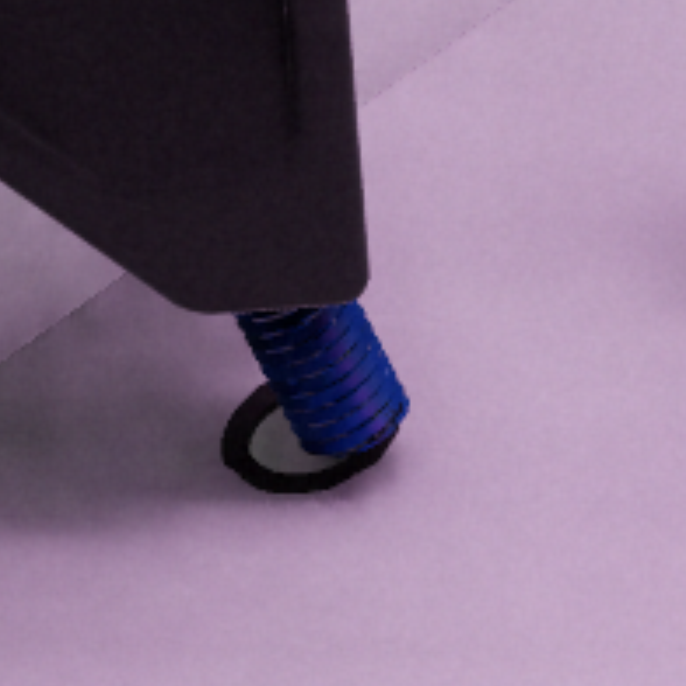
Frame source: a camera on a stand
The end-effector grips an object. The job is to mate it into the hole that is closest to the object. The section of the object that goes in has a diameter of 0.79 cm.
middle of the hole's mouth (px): (310, 429)
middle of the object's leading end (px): (356, 424)
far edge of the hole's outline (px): (299, 389)
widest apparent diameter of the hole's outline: 129 px
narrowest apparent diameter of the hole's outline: 81 px
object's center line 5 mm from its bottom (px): (325, 366)
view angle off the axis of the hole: 50°
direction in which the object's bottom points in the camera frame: [0.41, 0.80, 0.44]
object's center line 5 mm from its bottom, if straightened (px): (339, 368)
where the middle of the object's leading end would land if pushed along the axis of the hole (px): (368, 469)

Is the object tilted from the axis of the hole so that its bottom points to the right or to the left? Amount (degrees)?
right, 10°

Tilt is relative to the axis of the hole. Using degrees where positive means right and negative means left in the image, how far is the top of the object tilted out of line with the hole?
-10°

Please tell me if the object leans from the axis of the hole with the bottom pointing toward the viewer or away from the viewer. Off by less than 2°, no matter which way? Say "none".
toward

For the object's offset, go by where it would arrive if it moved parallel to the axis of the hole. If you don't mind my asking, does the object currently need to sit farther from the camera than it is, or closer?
farther

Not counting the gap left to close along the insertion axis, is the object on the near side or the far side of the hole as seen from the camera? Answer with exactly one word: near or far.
near
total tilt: 14°
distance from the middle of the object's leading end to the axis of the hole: 6 mm
